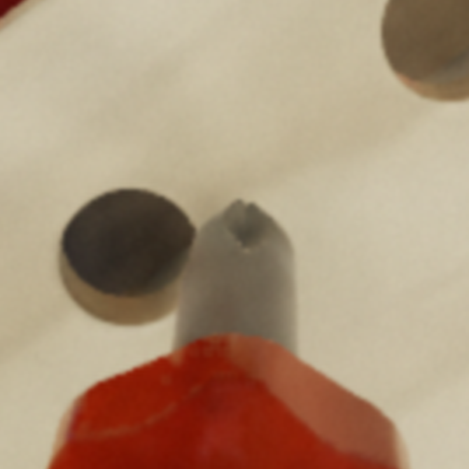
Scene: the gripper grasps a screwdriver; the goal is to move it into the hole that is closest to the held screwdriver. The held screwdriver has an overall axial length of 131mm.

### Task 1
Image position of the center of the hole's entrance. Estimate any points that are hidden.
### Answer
(130, 258)

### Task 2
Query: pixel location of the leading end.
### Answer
(242, 218)

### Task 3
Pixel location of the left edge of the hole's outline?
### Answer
(60, 271)

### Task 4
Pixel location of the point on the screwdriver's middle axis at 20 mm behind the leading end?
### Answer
(238, 302)

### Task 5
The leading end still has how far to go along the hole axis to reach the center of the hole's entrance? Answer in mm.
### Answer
8.9 mm

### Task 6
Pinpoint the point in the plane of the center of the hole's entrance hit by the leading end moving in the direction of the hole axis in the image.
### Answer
(235, 195)

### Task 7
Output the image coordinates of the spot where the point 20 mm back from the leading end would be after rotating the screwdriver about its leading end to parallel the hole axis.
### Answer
(263, 282)

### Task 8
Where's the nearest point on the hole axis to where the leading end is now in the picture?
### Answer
(132, 285)

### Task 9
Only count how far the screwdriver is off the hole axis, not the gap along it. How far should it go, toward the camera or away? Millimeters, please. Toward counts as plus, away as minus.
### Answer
-4.6 mm

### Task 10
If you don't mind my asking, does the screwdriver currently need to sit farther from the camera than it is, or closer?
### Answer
farther

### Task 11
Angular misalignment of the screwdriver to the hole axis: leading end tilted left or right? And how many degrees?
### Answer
7 degrees right

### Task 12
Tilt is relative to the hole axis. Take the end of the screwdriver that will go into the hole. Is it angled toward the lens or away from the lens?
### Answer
Toward the lens

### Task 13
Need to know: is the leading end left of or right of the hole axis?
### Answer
Right

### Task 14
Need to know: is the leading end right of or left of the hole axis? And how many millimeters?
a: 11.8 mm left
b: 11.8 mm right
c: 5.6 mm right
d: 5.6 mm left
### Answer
b
